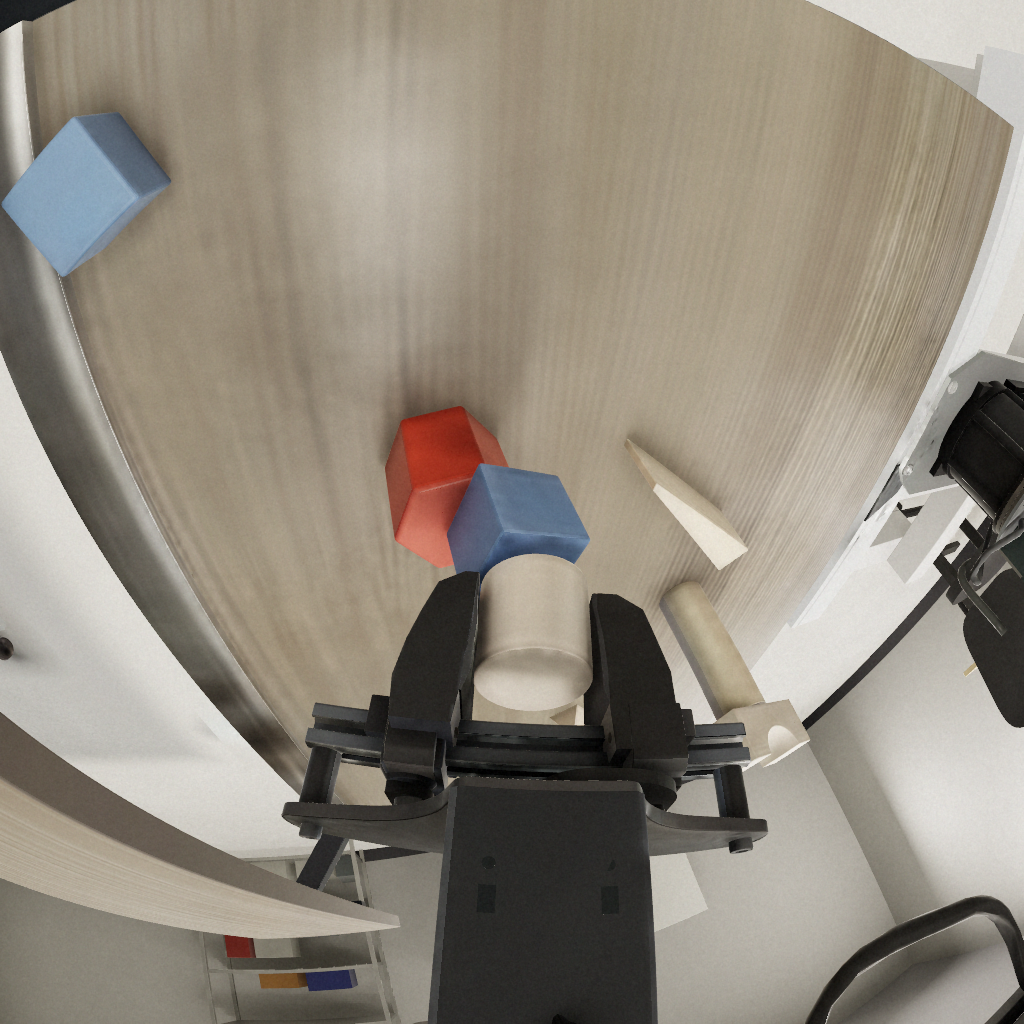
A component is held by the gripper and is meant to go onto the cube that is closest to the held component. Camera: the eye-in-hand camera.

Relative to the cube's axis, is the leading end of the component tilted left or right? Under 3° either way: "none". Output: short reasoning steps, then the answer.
Leading end at (534, 591)
20 mm back along its center line: (534, 651)
If it were straight, that would be at (557, 651)
The difference has a component of 21.3 px left
At about 3.98 px/mm, that's 21.3 / 3.98 = 5.4 mm
Its rear end leans asin(5.4 / 20) = 16° that way, so its leading end points right
Answer: right

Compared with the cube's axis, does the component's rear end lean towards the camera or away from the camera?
towards

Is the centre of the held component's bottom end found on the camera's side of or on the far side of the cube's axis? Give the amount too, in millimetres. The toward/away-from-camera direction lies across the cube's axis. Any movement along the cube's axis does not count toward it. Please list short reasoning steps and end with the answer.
Leading end at (534, 591), cube at (526, 573)
Gap along the axis ≈ 6.6 mm
Pushed straight on, it lands at (527, 573)
Its miss has a component of 0.3 px towards the camera
Scale that way ≈ 2.11 px/mm
Offset = 0.3 / 2.11 = 0.1 mm
Answer: camera's side, 0.1 mm

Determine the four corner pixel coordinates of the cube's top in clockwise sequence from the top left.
(503, 529), (593, 540), (545, 608), (462, 604)

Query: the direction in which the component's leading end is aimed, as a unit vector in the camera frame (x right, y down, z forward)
[0.03, -0.65, 0.76]

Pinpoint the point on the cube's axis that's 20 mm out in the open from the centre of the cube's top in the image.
(548, 631)

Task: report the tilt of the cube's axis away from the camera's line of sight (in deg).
53°
